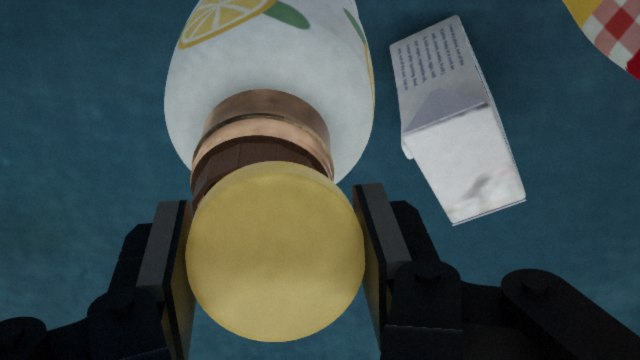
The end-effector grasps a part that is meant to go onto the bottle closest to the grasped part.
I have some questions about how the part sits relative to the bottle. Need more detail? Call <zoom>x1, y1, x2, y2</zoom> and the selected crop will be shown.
<zoom>70, 0, 420, 350</zoom>
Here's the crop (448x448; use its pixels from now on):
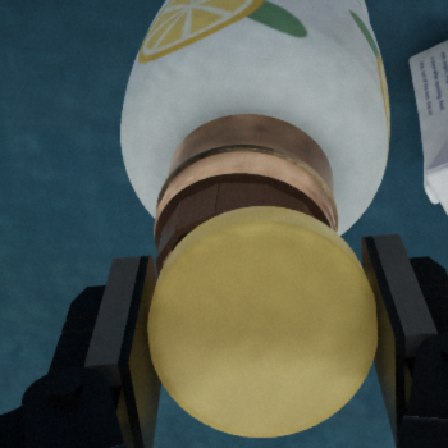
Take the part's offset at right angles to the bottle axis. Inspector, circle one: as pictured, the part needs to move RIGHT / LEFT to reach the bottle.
Left
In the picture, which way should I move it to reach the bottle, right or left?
left
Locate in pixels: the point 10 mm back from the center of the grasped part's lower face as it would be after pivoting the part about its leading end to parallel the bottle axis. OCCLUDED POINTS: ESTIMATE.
(259,347)
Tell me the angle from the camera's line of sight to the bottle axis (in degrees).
43°
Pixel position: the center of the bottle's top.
(241,278)
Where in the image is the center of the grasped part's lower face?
(262,308)
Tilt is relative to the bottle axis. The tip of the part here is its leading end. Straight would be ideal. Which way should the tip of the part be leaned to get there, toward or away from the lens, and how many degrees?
Toward the lens, 25°
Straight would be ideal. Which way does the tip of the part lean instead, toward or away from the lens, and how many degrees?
Away from the lens, 25°
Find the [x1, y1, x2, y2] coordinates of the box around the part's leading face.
[153, 204, 369, 406]
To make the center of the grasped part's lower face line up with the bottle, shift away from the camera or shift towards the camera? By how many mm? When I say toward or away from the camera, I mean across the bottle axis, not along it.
Away, 5.1 mm
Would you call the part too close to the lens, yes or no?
Yes
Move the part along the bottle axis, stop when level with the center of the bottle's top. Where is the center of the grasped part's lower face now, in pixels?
(266,262)
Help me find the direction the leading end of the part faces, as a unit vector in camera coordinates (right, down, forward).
[-0.09, -0.27, 0.96]
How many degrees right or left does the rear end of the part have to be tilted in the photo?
3° left.
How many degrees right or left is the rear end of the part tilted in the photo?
3° right.
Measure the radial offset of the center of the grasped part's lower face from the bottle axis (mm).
6.9 mm
